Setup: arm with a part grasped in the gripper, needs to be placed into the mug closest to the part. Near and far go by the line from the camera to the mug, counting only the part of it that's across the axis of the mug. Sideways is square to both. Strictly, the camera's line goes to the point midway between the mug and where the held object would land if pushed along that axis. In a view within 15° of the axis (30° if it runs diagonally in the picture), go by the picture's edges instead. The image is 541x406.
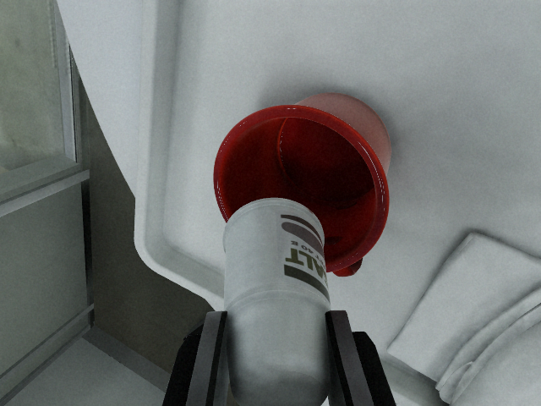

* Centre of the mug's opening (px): (290, 199)
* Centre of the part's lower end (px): (273, 240)
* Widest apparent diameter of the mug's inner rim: 167 px
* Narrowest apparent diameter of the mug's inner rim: 141 px
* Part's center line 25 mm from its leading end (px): (274, 279)
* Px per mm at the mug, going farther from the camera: 1.7
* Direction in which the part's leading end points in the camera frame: [-0.01, -0.52, 0.86]
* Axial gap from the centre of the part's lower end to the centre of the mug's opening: 2.34 cm
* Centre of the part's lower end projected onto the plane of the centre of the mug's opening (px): (290, 216)
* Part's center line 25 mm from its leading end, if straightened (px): (249, 273)
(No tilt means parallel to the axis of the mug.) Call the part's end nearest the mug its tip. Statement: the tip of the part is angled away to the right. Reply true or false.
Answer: false
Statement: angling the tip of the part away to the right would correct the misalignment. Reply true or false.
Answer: true
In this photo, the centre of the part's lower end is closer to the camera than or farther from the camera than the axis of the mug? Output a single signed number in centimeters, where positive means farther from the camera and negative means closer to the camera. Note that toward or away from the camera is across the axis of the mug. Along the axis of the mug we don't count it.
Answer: 0.85
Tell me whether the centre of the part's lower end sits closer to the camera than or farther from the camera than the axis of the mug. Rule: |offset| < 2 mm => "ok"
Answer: Farther
